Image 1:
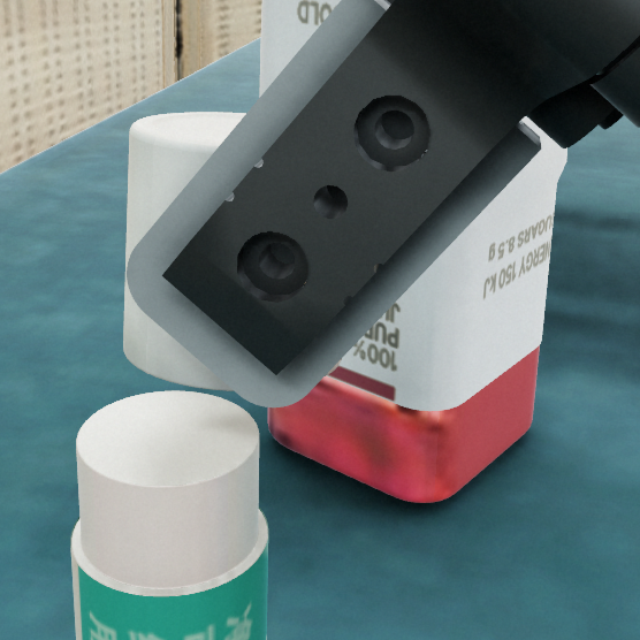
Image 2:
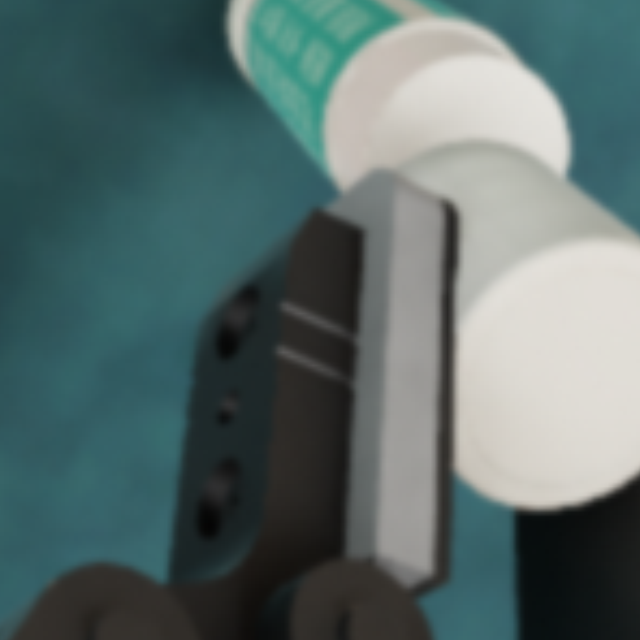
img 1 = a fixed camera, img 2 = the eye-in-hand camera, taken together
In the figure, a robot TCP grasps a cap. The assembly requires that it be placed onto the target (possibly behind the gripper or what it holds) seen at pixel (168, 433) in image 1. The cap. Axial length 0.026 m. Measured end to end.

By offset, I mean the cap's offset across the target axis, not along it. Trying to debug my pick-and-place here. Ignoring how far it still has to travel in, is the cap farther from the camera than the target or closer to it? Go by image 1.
Closer

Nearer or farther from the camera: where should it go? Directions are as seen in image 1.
farther

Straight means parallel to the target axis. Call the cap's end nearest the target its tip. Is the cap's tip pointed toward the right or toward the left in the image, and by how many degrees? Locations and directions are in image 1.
Toward the left, 3°

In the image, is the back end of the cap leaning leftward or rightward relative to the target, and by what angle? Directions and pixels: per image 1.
Rightward, 3°

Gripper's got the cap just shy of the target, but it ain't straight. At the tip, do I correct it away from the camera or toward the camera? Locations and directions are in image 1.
Away

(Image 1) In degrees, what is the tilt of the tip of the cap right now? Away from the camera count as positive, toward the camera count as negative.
-7°
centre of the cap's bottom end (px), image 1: (233,350)
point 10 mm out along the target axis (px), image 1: (166,359)
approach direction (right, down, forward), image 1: [-0.02, 0.94, 0.35]
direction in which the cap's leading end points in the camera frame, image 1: [-0.07, 0.97, 0.23]
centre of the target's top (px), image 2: (469,159)
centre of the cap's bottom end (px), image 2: (460,263)
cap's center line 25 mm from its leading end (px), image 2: (573,376)
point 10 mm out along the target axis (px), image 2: (499,184)
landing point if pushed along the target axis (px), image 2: (425,226)
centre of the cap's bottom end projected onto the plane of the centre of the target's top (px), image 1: (233,443)

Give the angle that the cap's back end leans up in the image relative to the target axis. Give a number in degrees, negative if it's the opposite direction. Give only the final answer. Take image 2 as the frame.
-5

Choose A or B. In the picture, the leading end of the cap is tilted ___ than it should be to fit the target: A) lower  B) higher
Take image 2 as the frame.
B
